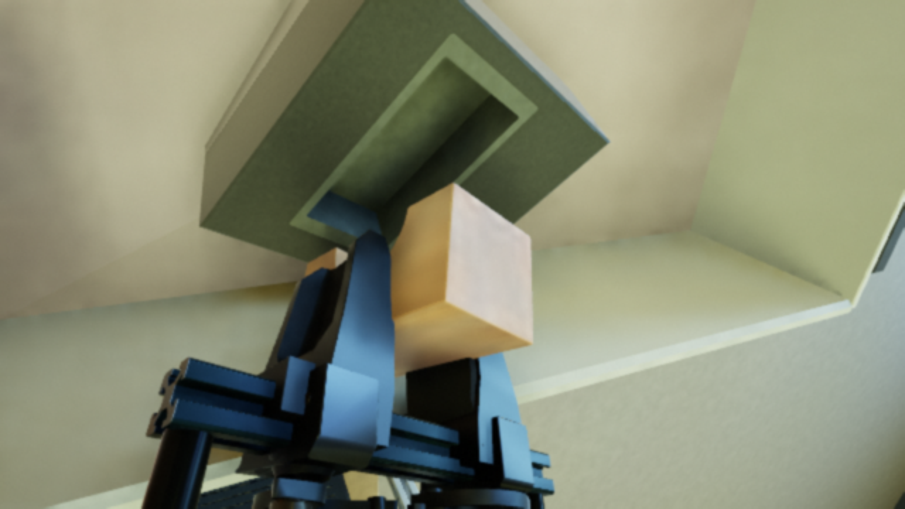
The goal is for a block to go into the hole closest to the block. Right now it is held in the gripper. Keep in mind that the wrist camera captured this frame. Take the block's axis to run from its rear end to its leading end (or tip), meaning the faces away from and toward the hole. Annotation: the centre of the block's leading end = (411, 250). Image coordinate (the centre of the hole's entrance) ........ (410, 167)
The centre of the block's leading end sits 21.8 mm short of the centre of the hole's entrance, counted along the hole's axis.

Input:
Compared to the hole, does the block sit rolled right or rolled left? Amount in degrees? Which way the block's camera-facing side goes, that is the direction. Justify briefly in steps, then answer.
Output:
Across its leading end, its midline runs from (369, 227) to (447, 270)
Matched to the hole, that would run from (369, 227) to (448, 270)
So it's rolled about 1° right
=> right, 1°
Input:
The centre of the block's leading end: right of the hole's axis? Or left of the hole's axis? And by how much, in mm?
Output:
left, 6.6 mm
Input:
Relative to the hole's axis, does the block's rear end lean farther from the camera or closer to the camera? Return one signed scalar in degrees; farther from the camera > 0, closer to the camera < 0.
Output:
7
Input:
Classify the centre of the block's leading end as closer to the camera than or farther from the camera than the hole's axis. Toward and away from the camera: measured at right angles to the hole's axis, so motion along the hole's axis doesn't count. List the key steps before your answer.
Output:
Leading end at (411, 250), hole at (410, 167)
Gap along the axis ≈ 21.8 mm
Pushed straight in, it lands at (396, 197)
Its miss has a component of 24.7 px farther from the camera
Scale that way ≈ 2.54 px/mm
Offset = 24.7 / 2.54 = 9.7 mm
=> farther
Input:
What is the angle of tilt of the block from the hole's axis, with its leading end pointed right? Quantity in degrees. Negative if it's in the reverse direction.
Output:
20
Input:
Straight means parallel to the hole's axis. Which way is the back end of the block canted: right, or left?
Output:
It's canted left.
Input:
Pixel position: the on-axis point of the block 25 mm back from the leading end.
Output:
(400, 335)
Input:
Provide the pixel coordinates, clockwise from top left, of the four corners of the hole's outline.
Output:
(445, 55), (519, 117), (385, 248), (305, 216)
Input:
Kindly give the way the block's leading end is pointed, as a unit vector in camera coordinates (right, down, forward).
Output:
[0.06, -0.86, 0.50]
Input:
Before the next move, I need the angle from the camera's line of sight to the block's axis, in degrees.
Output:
60°
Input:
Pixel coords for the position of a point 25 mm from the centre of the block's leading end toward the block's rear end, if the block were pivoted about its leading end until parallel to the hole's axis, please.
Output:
(432, 324)
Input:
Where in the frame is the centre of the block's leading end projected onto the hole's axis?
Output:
(427, 220)
